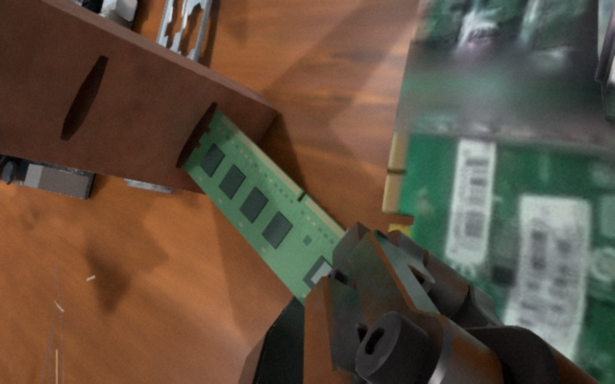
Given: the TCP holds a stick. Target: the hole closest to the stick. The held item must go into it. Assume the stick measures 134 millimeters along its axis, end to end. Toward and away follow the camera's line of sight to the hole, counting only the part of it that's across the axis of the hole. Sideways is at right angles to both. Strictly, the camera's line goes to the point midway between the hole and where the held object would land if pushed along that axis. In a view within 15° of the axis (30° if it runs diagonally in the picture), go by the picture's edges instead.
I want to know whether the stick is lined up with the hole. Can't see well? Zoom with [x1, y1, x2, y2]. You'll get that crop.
[150, 70, 400, 320]
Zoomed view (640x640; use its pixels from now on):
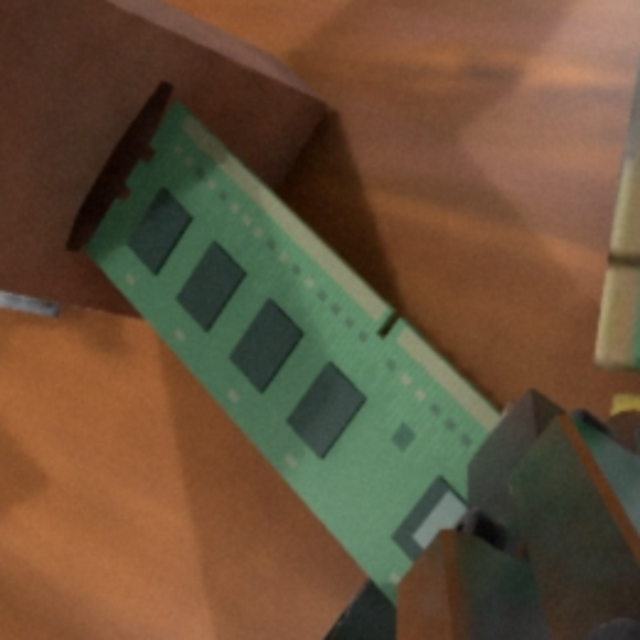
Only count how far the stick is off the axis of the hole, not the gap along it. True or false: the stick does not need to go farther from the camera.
True
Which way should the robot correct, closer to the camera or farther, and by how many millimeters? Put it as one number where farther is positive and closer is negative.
-1.9 mm
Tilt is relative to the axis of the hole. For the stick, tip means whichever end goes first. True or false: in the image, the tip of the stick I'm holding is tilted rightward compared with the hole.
False
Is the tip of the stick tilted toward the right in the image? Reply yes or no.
no
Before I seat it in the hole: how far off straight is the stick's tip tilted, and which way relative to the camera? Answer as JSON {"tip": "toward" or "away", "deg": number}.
{"tip": "toward", "deg": 9}
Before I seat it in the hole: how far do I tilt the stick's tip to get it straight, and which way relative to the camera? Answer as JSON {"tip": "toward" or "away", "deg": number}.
{"tip": "away", "deg": 9}
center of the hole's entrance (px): (119, 169)
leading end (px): (131, 176)
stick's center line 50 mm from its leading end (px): (314, 377)
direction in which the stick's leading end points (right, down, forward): [-0.64, -0.63, 0.44]
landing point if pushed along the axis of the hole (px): (128, 173)
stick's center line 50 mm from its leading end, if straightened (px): (289, 361)
